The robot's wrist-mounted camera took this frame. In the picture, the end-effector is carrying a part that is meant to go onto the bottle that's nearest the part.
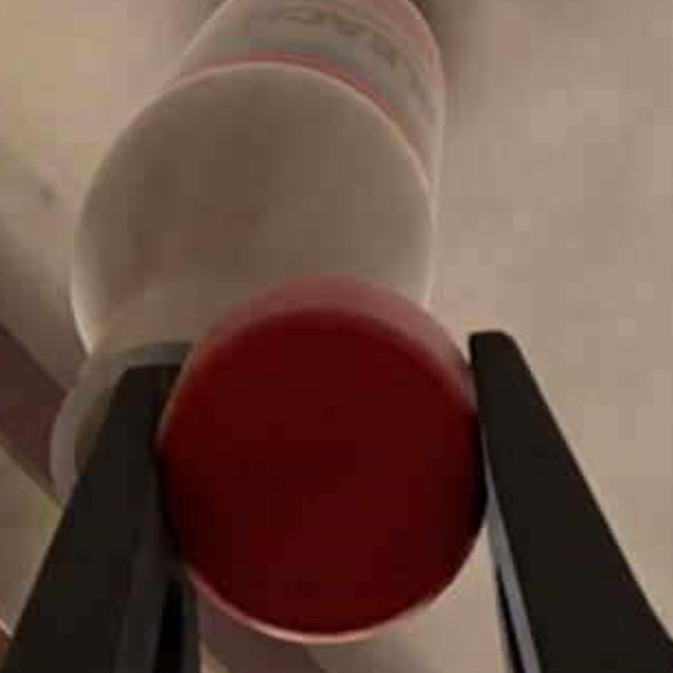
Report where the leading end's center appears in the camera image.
[326, 431]
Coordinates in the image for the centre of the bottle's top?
[175, 462]
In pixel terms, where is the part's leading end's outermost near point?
[370, 279]
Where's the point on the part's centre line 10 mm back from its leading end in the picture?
[322, 464]
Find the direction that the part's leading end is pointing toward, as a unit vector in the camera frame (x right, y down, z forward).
[0.04, 0.00, 1.00]
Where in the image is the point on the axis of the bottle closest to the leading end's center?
[166, 486]
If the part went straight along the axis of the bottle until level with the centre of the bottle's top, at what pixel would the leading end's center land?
[331, 408]
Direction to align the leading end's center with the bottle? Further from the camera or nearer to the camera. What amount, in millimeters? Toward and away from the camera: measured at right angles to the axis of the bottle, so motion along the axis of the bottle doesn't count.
8.5 mm further
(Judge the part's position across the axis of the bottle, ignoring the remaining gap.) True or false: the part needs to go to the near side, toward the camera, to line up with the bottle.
False
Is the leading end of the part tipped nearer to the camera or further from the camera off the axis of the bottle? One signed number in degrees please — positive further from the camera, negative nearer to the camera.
10
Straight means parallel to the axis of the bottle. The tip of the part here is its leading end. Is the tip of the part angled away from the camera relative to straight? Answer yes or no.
yes
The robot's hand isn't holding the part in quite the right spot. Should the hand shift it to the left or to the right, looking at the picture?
It should shift it to the left.
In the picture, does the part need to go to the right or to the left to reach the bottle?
It needs to go to the left.
